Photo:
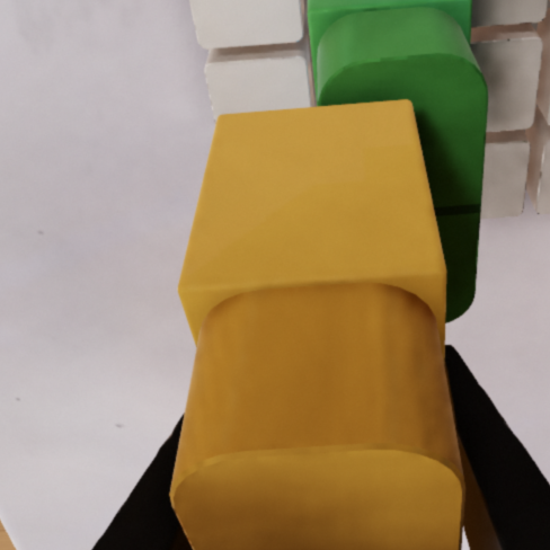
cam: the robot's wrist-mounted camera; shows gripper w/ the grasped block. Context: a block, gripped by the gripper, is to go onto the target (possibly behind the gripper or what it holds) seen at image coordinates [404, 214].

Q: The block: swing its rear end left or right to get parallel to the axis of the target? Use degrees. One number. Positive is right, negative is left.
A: 1
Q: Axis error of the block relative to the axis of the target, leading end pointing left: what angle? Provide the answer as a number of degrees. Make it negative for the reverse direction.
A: -1
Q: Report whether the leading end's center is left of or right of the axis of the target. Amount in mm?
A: Left, 14 mm
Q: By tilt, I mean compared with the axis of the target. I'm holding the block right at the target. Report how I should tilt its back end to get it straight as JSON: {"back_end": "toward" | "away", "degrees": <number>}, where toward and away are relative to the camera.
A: {"back_end": "toward", "degrees": 2}
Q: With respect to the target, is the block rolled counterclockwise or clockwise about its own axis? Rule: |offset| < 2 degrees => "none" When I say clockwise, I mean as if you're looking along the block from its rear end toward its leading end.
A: none
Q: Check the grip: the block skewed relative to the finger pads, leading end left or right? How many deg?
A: Left, 1 degree
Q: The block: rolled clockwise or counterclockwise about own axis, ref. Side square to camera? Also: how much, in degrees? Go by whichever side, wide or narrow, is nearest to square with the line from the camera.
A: Counterclockwise, 5 degrees
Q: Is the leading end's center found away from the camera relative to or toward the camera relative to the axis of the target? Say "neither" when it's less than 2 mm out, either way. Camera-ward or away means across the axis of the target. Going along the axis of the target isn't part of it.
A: Away
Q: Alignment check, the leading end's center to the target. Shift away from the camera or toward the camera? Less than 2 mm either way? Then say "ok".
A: Toward
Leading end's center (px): (332, 257)
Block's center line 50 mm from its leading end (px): (334, 534)
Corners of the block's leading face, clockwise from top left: (215, 113), (412, 97), (416, 362), (275, 371)
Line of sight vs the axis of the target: 37 degrees
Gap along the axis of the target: 5 mm
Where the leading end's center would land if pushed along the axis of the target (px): (331, 241)
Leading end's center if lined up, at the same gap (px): (407, 230)
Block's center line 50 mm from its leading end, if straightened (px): (341, 526)
